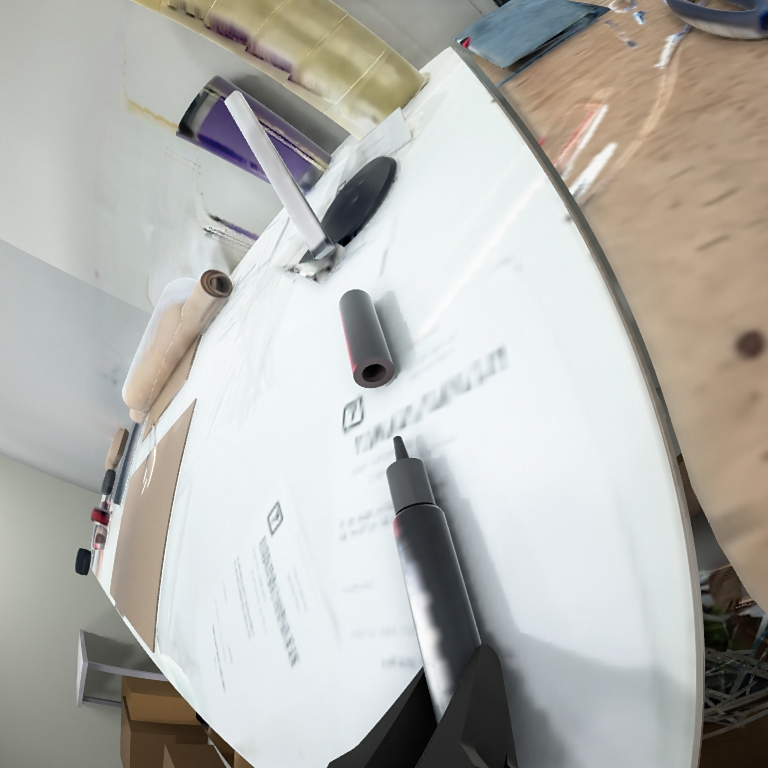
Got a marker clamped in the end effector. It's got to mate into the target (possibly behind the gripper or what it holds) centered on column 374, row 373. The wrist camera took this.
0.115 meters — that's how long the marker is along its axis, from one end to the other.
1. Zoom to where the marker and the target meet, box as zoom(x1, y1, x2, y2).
zoom(290, 310, 480, 500)
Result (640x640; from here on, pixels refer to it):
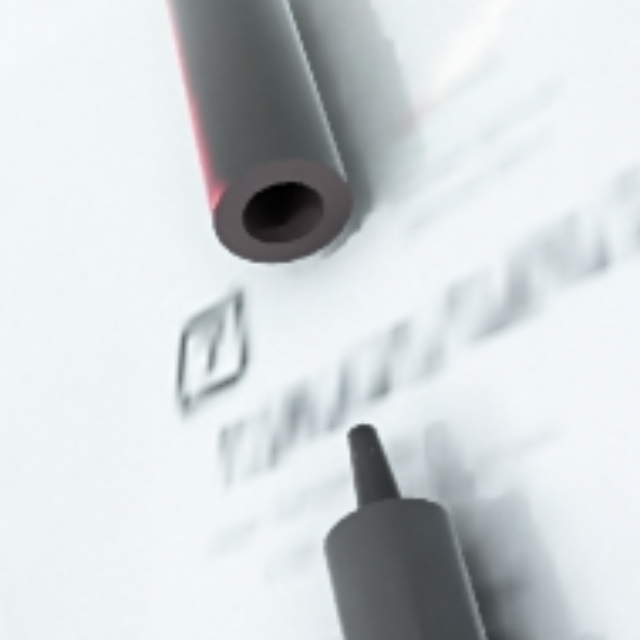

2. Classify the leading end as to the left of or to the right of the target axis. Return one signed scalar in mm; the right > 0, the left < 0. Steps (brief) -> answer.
Leading end at [361, 431], target at [283, 213]
Gap along the axis ≈ 28.8 mm
Pushed straight in, it lands at [301, 221]
Its miss has a component of 15.4 px to the right
Scale that way ≈ 9.27 px/mm
Offset = 15.4 / 9.27 = 1.7 mm
So: 1.7

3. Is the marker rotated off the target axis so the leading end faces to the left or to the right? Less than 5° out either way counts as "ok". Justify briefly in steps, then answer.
Leading end at [361, 431]
10 mm back along its center line: [382, 516]
If it were straight, that would be at [386, 518]
The difference has a component of 2.6 px to the left
At about 11.19 px/mm, that's 2.6 / 11.19 = 0.2 mm
Its back end leans asin(0.2 / 10) = 1° that way, so its leading end points to the right
So: ok

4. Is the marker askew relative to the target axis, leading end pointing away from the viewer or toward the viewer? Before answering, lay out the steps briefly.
Leading end at [361, 431]
10 mm back along its center line: [382, 516]
If it were straight, that would be at [386, 518]
The difference has a component of 2.9 px toward the viewer
At about 5.79 px/mm, that's 2.9 / 5.79 = 0.5 mm
Its back end leans asin(0.5 / 10) = 3° that way, so its leading end points away from the viewer
So: away

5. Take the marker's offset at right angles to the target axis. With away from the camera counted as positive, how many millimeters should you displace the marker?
-2.0 mm

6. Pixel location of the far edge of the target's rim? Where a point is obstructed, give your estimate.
[291, 241]

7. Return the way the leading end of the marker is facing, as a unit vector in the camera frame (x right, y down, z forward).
[-0.17, -0.67, 0.72]

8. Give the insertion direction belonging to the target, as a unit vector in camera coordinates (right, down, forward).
[-0.20, -0.70, 0.69]
